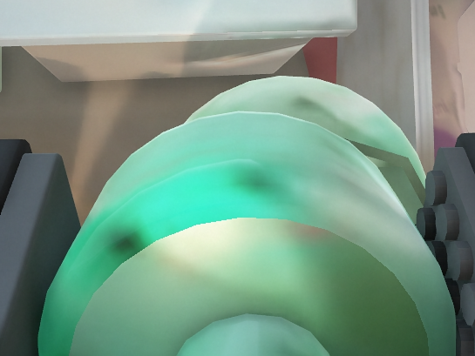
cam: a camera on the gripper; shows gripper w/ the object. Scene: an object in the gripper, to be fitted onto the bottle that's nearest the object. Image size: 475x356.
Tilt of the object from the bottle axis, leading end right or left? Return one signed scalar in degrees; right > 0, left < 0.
6

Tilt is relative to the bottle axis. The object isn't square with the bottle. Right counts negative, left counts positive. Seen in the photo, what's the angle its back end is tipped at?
6°

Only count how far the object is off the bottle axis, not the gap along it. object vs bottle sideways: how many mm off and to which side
15.2 mm, left

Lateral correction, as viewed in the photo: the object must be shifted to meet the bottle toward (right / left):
Right

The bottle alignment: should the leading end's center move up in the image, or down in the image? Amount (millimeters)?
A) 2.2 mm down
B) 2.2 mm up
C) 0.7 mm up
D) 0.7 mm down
C

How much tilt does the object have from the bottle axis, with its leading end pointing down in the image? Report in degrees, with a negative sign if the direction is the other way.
-20

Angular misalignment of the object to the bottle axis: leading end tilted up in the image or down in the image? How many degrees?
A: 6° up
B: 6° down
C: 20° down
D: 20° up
D
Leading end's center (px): (248, 266)
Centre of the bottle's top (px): (346, 240)
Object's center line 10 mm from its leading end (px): (250, 321)
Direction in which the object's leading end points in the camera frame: [-0.06, -0.31, 0.95]
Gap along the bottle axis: 16.0 mm
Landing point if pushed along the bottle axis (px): (232, 248)
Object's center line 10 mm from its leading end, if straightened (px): (263, 283)
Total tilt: 21°
